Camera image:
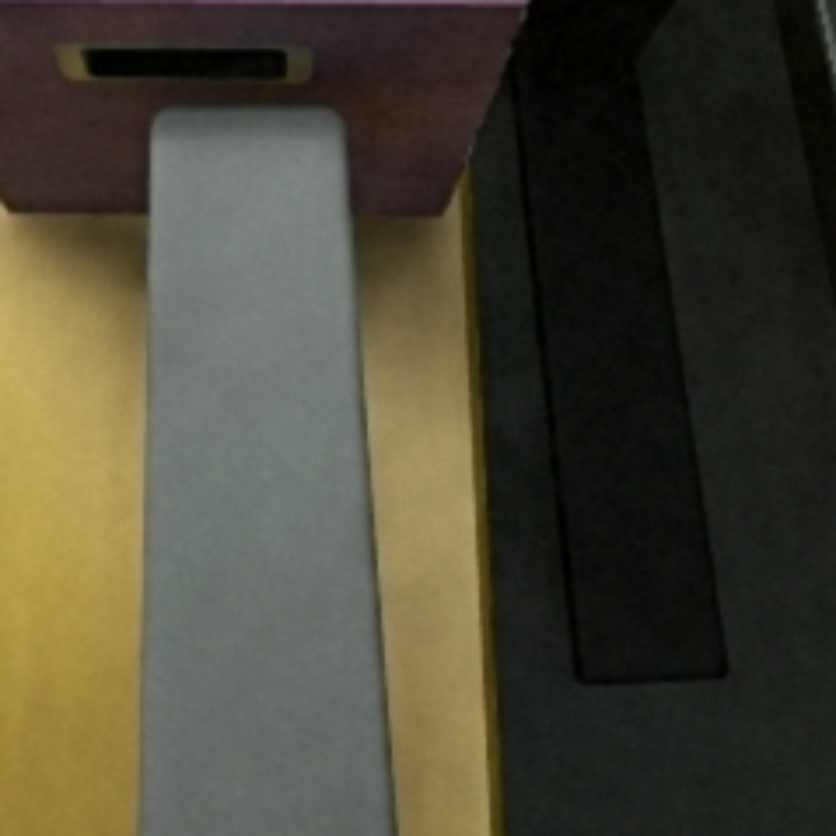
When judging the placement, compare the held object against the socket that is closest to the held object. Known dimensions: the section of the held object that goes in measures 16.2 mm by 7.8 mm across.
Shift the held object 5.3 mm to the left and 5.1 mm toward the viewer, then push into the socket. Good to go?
Not yet. Tilt the held object's rear end 2 degrees to the left and 16 degrees away from the viewer, pivoting on its leading end. Twist it 3 degrees clockwise, as seen from its rear end. Then make that move, and push it straight in.
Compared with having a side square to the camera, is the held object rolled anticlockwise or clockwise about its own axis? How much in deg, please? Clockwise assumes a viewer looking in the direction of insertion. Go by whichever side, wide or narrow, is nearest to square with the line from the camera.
anticlockwise, 3 degrees
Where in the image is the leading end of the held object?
[246, 121]
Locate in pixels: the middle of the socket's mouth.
[185, 63]
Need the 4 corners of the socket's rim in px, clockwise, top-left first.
[77, 47], [287, 49], [287, 79], [88, 77]
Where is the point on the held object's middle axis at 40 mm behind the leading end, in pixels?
[258, 669]
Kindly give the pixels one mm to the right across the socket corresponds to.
11.9
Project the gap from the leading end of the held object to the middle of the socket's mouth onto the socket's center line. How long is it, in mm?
3.3 mm
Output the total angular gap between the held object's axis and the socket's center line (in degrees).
16 degrees
